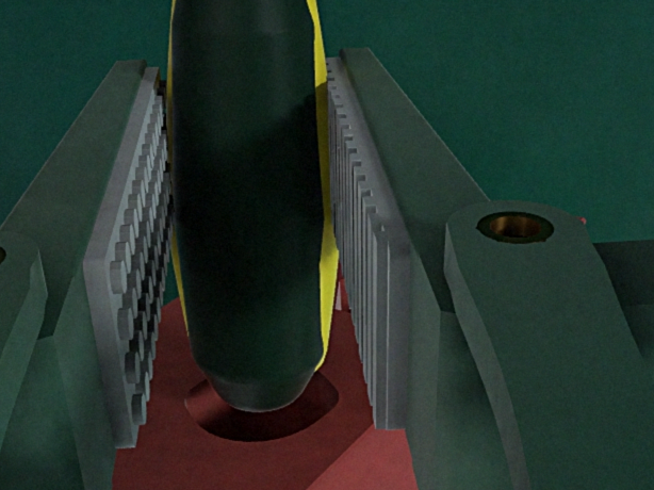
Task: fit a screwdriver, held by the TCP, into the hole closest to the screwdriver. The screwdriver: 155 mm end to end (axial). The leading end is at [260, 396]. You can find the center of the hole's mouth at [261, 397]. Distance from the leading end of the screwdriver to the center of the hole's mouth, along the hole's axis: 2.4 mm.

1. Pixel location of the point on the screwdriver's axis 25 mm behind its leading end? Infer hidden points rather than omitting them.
[255, 265]
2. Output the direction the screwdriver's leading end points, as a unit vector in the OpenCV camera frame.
[0.01, 0.90, 0.44]
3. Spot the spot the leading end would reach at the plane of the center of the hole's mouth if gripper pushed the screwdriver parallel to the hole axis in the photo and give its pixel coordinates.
[261, 408]
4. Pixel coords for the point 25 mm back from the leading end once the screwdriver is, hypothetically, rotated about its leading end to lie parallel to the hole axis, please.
[245, 269]
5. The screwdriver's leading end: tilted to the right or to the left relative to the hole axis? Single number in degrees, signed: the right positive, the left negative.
-4
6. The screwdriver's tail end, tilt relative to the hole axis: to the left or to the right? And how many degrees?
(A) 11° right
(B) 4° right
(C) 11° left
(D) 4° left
B
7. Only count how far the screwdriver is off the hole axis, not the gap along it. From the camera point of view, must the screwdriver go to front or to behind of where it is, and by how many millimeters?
To behind, 3.2 mm
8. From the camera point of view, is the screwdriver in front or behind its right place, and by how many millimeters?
In front, 3.2 mm
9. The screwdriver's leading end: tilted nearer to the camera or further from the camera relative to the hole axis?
Nearer
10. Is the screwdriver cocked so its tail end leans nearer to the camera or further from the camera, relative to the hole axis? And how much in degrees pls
2° further
